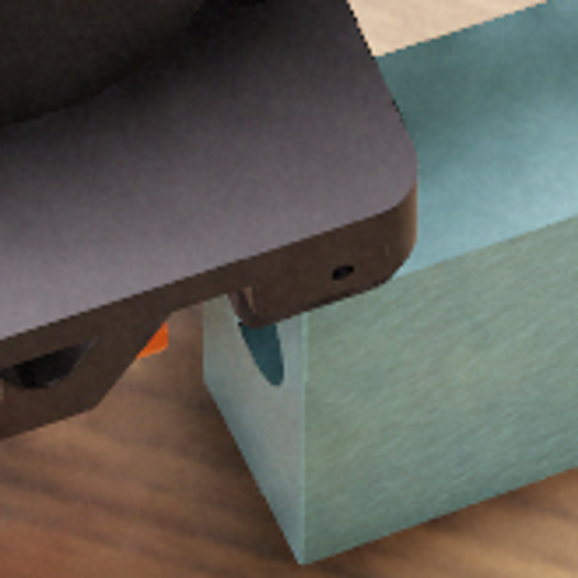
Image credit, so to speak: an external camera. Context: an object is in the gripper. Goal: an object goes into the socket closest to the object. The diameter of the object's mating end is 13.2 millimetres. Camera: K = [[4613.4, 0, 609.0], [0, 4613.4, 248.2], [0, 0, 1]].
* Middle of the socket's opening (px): (253, 314)
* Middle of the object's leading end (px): (155, 311)
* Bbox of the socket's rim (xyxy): [223, 241, 283, 387]
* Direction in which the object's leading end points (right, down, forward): [0.90, -0.28, 0.32]
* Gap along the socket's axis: 9.2 mm
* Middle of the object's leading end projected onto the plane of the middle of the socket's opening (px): (225, 287)
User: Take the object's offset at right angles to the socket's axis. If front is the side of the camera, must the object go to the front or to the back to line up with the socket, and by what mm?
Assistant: To the front, 9.4 mm.
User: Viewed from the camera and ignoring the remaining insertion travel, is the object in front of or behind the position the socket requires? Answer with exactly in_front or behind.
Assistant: behind
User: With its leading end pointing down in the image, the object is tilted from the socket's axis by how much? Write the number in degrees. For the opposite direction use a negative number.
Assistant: +2
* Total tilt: 2 degrees
